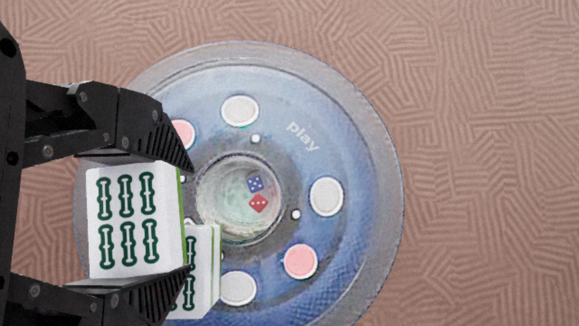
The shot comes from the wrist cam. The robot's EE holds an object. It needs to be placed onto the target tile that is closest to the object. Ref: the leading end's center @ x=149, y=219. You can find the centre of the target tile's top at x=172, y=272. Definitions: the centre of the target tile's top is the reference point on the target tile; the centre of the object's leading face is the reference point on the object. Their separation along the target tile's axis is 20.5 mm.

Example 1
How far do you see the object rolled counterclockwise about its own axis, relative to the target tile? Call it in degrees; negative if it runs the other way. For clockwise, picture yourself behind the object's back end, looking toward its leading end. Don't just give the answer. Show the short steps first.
Across its leading end, its midline runs from x=146, y=171 to x=152, y=269
Matched to the target tile, that would run from x=151, y=170 to x=146, y=269
So it's rolled about 7° counterclockwise
=> 7
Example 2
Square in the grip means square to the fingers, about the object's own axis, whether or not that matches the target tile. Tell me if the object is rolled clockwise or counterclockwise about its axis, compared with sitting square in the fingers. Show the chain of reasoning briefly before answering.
Across its leading end, its midline runs from x=146, y=171 to x=152, y=269
Square in the fingers, that would run from x=151, y=170 to x=146, y=269
So it's rolled about 7° counterclockwise
=> Counterclockwise
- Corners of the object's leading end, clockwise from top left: x=111, y=175, x=180, y=166, x=188, y=264, x=116, y=274
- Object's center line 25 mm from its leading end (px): x=126, y=219
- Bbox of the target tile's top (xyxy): [137, 227, 205, 320]
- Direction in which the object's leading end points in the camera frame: [0.00, 0.15, 0.99]
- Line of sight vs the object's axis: 21°
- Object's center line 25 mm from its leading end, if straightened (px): x=126, y=220
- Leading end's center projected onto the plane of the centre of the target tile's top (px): x=163, y=218
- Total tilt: 1°
